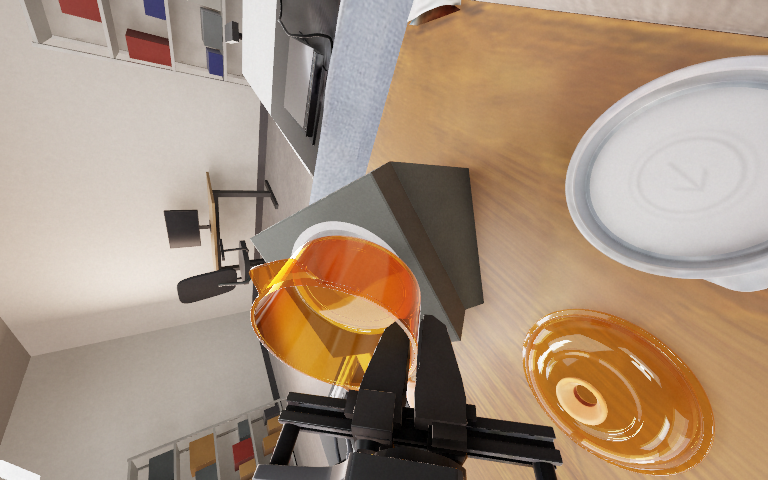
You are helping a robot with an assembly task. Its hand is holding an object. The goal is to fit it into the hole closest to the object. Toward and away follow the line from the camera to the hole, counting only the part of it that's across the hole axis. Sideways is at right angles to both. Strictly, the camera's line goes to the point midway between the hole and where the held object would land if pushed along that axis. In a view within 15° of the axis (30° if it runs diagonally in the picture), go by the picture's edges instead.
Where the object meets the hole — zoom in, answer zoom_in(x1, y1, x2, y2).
zoom_in(220, 150, 470, 400)
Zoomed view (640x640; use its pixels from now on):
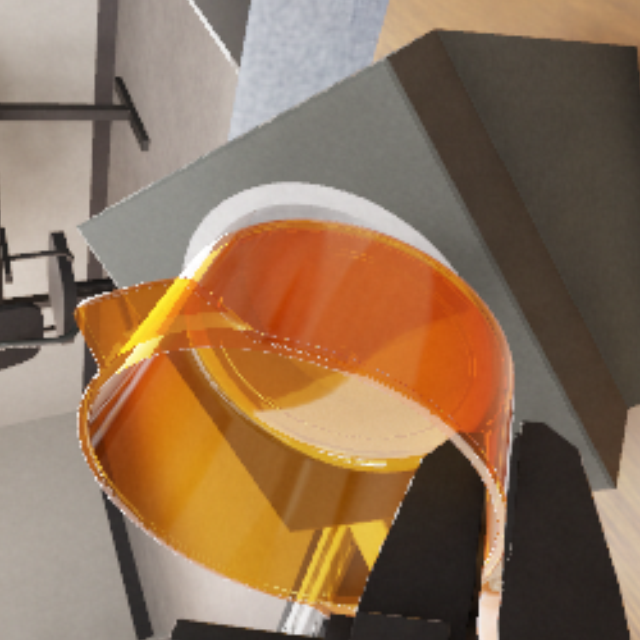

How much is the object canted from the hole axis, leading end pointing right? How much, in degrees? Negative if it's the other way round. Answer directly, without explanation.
-12

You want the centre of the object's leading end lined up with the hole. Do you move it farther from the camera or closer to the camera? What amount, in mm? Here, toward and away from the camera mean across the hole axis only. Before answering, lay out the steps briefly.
Leading end at (342, 352), hole at (327, 340)
Gap along the axis ≈ 21.7 mm
Pushed straight in, it lands at (378, 304)
Its miss has a component of 60.3 px closer to the camera
Scale that way ≈ 2.77 px/mm
Offset = 60.3 / 2.77 = 21.8 mm
=> Farther, 21.8 mm

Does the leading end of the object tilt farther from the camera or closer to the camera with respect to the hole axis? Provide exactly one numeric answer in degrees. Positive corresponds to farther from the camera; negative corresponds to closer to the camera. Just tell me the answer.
-3

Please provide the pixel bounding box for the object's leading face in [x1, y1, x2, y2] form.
[182, 214, 511, 458]

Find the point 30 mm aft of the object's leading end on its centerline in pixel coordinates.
(301, 460)

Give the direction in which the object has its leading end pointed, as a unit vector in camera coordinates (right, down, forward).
[0.19, -0.58, 0.79]

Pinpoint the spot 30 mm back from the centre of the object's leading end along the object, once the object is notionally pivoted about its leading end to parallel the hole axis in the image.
(277, 440)

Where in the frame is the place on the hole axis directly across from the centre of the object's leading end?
(287, 389)
